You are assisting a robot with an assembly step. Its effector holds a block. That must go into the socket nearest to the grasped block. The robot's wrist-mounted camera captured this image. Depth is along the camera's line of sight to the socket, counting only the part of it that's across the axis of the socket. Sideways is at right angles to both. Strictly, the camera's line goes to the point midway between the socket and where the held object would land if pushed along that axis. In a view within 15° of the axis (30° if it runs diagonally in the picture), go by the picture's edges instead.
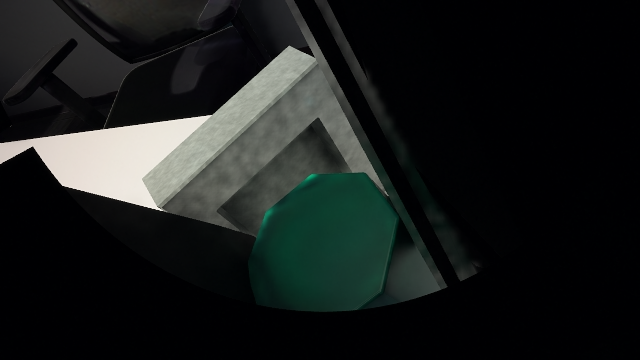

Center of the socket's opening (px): (300, 199)
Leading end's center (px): (328, 222)
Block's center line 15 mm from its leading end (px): (350, 261)
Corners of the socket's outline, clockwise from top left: (215, 211), (317, 115), (364, 191), (286, 267)
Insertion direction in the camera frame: [-0.57, -0.48, 0.66]
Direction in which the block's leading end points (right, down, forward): [-0.37, -0.62, 0.69]
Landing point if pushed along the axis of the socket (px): (301, 197)
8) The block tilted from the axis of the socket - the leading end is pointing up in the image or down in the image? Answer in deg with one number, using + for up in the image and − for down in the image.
14
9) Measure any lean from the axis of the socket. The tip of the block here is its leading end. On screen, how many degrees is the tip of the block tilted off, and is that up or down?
14°, up
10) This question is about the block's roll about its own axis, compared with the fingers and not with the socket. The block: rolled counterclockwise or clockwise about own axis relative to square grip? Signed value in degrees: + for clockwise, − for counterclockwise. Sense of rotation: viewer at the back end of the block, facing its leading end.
-8
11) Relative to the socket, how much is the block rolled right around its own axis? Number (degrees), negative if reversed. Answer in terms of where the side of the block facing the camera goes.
-9
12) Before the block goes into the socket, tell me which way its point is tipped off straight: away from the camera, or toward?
Away
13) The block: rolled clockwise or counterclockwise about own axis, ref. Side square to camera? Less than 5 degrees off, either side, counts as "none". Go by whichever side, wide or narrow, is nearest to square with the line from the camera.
Counterclockwise
